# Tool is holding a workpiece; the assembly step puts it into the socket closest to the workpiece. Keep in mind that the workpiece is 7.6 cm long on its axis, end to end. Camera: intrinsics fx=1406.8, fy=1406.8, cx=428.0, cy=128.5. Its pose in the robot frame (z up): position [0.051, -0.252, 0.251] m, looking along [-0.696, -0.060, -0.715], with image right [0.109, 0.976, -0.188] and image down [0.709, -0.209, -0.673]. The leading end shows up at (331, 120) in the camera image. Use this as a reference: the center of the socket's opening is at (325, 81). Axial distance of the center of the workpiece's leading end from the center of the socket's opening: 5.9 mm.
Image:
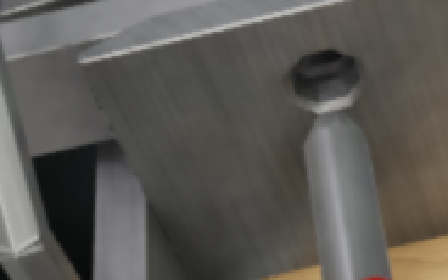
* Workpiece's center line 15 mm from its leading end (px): (345, 204)
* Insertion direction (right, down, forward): [-0.13, -0.71, 0.69]
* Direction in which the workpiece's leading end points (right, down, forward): [-0.16, -0.71, 0.68]
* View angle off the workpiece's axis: 46 degrees
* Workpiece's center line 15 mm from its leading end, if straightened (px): (341, 204)
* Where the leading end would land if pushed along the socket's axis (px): (327, 90)
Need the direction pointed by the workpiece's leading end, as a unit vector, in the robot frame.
[-1.00, -0.05, 0.02]
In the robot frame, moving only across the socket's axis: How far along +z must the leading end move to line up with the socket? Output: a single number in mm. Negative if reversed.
1.7
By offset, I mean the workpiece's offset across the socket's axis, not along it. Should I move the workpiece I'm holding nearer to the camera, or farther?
I should move it nearer.
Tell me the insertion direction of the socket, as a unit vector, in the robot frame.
[-1.00, -0.02, 0.01]
